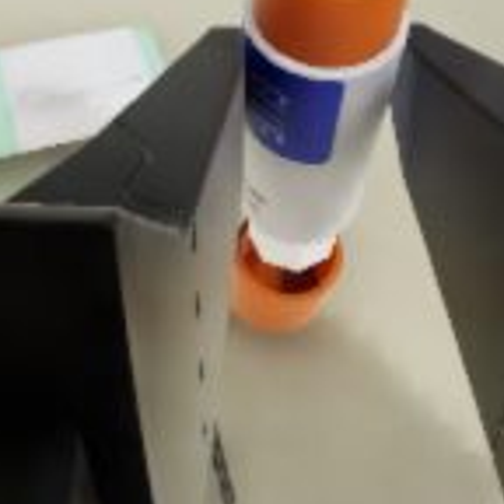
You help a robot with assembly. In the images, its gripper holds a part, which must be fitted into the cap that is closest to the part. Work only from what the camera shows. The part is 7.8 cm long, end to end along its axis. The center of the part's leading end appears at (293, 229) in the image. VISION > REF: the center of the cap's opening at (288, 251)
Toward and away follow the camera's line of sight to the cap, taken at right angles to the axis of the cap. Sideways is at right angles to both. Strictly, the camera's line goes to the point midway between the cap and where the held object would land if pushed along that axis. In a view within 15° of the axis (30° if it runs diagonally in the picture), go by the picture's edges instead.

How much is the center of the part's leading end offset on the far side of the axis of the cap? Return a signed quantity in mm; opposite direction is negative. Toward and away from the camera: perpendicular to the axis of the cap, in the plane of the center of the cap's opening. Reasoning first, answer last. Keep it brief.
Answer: Leading end at (293, 229), cap at (288, 251)
Gap along the axis ≈ 5.7 mm
Pushed straight in, it lands at (288, 242)
Its miss has a component of 8.1 px further from the camera
Scale that way ≈ 4.58 px/mm
Offset = 8.1 / 4.58 = 1.8 mm
Answer: 1.8

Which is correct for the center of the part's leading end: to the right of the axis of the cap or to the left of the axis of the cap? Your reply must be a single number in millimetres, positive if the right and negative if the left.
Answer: -0.7

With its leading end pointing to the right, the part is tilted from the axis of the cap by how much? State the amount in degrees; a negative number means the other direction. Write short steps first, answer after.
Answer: Leading end at (293, 229)
50 mm back along its center line: (316, 78)
If it were straight, that would be at (354, 69)
The difference has a component of 31.7 px to the left
At about 7.3 px/mm, that's 31.7 / 7.3 = 4.3 mm
Its top leans asin(4.3 / 50) = 5° that way, so its leading end points to the right
Answer: 5

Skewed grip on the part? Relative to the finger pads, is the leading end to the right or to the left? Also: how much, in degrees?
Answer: 0°

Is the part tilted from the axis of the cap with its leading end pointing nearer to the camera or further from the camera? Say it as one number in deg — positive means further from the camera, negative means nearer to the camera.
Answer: 4

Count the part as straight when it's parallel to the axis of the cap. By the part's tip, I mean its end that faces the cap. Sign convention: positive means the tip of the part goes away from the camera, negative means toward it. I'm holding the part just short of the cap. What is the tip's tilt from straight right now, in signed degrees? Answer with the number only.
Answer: 4

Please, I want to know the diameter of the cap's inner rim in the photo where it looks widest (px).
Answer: 96 px

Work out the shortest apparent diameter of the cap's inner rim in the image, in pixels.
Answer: 83 px

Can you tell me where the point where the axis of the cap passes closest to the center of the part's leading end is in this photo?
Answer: (293, 238)
